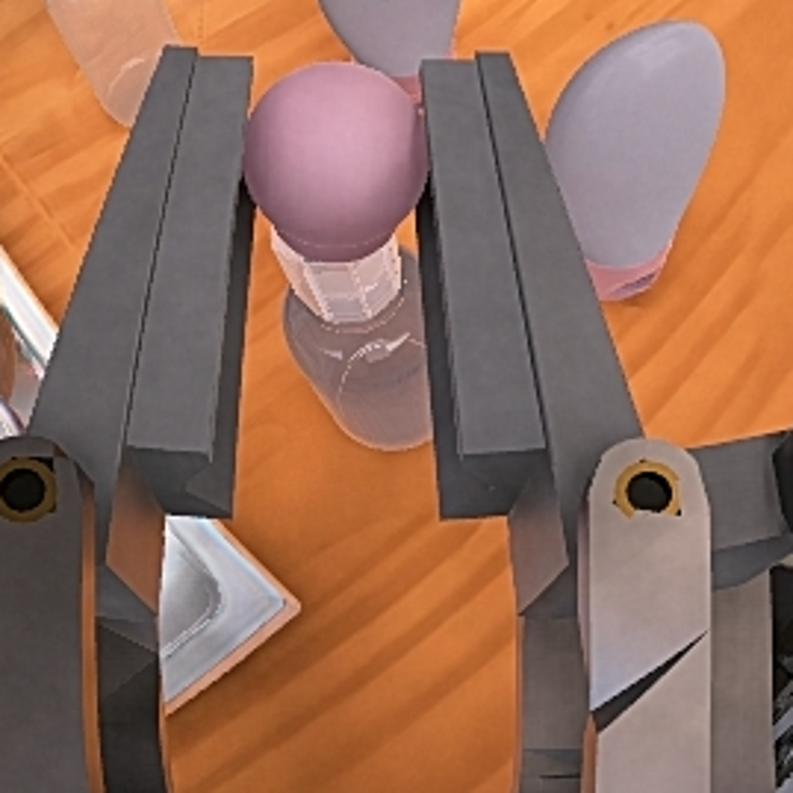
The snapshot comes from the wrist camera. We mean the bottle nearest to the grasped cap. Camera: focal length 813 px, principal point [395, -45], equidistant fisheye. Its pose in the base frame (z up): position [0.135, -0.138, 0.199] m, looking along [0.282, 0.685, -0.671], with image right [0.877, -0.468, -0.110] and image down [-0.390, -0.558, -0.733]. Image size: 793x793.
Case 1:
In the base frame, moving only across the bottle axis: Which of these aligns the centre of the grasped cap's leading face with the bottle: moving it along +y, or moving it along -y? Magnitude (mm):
+y, 0.7 mm
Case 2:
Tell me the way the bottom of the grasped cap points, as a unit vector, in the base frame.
[-0.18, 0.02, -0.98]
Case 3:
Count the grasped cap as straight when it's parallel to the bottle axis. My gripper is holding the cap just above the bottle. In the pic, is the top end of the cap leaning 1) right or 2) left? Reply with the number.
1
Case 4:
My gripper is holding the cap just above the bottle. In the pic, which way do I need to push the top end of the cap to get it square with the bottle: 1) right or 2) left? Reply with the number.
2
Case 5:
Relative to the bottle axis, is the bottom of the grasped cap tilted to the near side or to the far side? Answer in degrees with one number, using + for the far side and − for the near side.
-0.5
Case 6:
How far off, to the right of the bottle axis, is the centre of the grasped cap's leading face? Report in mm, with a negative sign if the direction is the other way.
1.6
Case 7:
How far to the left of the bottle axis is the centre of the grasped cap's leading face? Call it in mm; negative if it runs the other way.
-1.6
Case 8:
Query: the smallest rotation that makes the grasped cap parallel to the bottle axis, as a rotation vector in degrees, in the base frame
[-1, -11, 0]
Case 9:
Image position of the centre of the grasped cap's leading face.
[335, 208]
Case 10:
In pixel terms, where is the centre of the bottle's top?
[327, 217]
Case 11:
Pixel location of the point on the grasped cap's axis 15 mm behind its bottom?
[335, 145]
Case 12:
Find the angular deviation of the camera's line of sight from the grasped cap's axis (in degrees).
33.6°
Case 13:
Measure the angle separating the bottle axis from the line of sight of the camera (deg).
31.0°
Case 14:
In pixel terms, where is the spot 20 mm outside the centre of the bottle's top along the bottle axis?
[300, 143]
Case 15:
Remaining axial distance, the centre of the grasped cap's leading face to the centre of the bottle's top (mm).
2.7 mm
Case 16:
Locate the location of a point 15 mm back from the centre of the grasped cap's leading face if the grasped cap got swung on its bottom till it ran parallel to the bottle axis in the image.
[316, 152]
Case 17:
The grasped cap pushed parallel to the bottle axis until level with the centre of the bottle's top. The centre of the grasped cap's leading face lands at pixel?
[338, 216]
